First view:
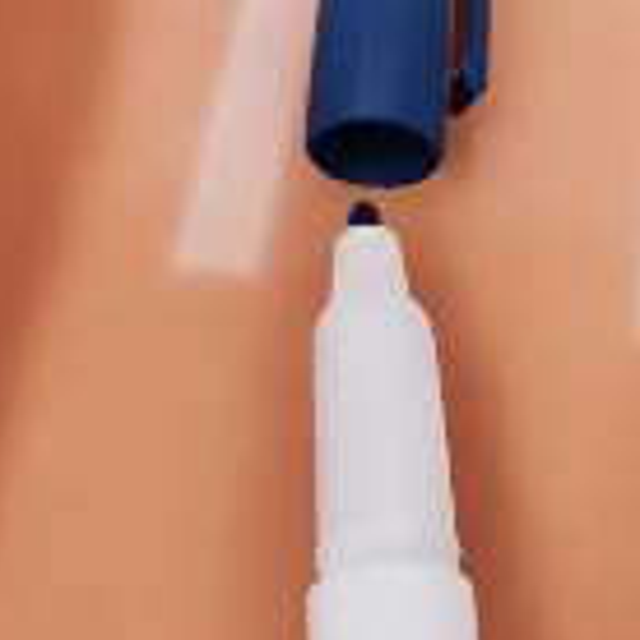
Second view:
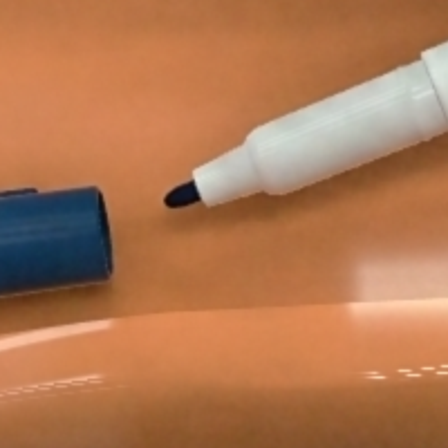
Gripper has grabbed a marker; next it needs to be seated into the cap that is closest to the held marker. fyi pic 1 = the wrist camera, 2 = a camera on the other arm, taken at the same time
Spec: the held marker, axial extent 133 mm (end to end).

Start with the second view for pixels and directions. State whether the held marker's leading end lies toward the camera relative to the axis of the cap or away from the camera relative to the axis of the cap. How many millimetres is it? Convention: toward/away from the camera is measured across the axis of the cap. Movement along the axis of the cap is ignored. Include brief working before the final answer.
The second view: leading end at (164, 203), cap at (105, 233)
The first view: leading end at (363, 202), cap at (373, 155)
Let g be the gap along the axis, d the offset away from the second view's camera, and s the offset downward in the second view
s ≈ -2.5 mm
In the second view it looks 6.8 mm out along the axis: 0.99 g + 0.11 d = 6.8
In the first view it looks -0.5 mm across the axis (right is positive): 0.61 d - 0.79 s = -0.5
Solving: g = 7.3 mm, d = -4.1 mm
Answer: Toward, 4.1 mm
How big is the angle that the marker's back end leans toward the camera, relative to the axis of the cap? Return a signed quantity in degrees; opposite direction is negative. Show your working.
If it were straight, the marker would be seen about 86° from end-on
It's seen about 79° from end-on
Its back end leans 86 - 79 = 7° toward the camera, so its leading end points away from the camera
Answer: 7
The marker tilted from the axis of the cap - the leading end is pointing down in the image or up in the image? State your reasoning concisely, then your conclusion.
Leading end at (164, 203)
30 mm back along its center line: (415, 103)
If it were straight, that would be at (431, 168)
The difference has a component of 66.0 px up in the image
At about 9.04 px/mm, that's 66.0 / 9.04 = 7.3 mm
Its back end leans asin(7.3 / 30) = 14° that way, so its leading end points down in the image
Answer: Down
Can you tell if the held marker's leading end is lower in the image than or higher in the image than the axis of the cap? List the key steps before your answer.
Leading end at (164, 203), cap at (105, 233)
Gap along the axis ≈ 7.3 mm
Pushed straight in, it lands at (98, 211)
Its miss has a component of 22.3 px up in the image
Scale that way ≈ 8.93 px/mm
Offset = 22.3 / 8.93 = 2.5 mm
Answer: Higher
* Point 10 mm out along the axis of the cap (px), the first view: (363, 264)
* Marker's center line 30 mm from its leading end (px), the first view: (388, 558)
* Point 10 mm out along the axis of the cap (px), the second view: (193, 221)
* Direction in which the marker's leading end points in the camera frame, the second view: [-0.93, 0.36, 0.08]
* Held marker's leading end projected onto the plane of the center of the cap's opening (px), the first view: (370, 122)
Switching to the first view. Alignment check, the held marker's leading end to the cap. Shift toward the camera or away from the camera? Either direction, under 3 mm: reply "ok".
Away
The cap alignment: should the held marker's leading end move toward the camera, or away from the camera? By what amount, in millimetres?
Away, 4.7 mm
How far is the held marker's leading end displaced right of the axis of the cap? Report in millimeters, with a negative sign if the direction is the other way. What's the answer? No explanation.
-0.5
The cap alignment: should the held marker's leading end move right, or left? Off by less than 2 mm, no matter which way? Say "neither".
neither
